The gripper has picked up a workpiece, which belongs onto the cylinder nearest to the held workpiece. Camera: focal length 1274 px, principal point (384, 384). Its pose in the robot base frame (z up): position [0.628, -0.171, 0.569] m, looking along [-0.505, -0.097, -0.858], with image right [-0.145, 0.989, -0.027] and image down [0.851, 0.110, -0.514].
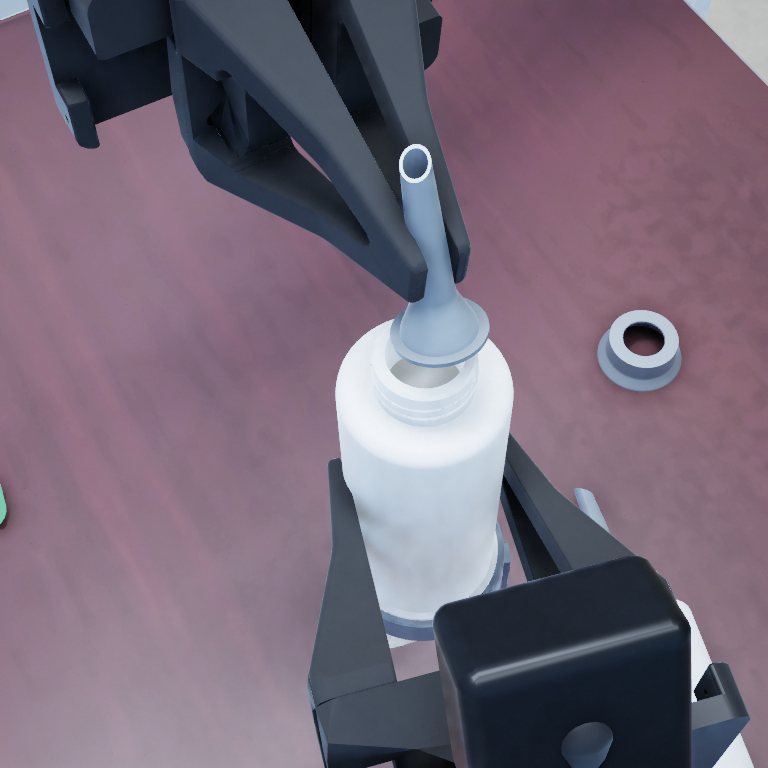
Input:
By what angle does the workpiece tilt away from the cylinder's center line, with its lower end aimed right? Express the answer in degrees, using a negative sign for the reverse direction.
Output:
7

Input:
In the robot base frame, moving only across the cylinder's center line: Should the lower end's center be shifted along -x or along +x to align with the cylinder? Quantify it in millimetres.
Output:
0 mm

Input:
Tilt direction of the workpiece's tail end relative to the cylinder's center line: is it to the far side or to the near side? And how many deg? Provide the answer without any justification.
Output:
far side, 13°

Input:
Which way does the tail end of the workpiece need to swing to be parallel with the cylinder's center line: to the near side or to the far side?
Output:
near side

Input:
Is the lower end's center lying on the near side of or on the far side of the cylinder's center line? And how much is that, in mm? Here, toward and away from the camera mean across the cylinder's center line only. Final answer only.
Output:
near side, 1 mm

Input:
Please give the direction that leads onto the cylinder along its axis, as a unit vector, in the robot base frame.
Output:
[0.00, 0.00, -1.00]

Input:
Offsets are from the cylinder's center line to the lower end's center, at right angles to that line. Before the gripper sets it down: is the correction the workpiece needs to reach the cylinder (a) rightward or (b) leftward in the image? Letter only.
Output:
b

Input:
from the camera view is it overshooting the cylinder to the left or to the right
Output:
to the right

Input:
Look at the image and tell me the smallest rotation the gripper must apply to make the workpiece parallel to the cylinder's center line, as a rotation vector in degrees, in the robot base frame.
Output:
[-8, 12, 0]
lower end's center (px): (439, 332)
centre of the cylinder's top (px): (425, 353)
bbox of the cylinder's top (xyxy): [371, 309, 478, 399]
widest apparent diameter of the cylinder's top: 107 px
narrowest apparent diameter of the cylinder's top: 90 px
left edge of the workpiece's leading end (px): (390, 335)
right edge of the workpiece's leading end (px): (489, 328)
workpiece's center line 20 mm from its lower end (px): (430, 265)
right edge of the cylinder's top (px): (478, 353)
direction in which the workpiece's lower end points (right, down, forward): [0.14, 0.69, 0.71]
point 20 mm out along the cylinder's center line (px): (425, 304)
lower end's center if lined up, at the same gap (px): (425, 329)
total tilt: 14°
